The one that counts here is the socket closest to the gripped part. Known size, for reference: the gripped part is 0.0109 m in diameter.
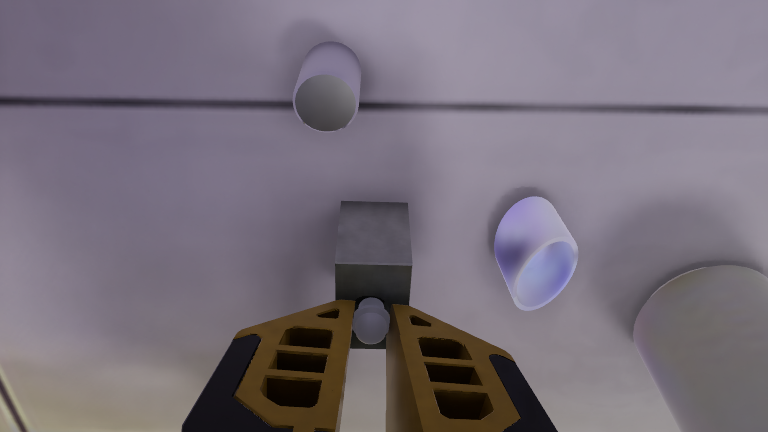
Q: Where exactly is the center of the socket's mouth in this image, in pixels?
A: (368, 311)

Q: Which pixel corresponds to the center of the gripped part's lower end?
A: (371, 308)

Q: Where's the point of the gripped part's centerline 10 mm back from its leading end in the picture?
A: (370, 329)

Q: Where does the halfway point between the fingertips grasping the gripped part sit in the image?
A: (371, 317)

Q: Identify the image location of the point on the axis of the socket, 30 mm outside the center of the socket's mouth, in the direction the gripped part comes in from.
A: (367, 395)

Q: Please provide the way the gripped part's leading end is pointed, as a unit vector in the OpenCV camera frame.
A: [-0.01, -0.45, 0.89]

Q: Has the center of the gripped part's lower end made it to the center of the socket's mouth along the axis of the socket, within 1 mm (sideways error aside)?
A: yes

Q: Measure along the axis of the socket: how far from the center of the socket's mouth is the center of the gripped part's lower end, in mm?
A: 1 mm

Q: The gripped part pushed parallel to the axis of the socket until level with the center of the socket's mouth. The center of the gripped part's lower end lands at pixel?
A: (371, 306)

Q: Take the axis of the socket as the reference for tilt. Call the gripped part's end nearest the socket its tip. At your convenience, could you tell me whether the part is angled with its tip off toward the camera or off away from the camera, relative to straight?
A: Away

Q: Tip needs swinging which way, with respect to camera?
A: Toward the camera.

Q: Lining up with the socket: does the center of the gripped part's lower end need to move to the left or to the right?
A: left

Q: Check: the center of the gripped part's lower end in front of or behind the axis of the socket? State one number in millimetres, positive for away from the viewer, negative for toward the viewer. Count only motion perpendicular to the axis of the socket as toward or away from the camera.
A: -2

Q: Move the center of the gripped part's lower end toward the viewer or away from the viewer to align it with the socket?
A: away

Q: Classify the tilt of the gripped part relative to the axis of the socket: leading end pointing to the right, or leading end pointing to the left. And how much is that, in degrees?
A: 0°
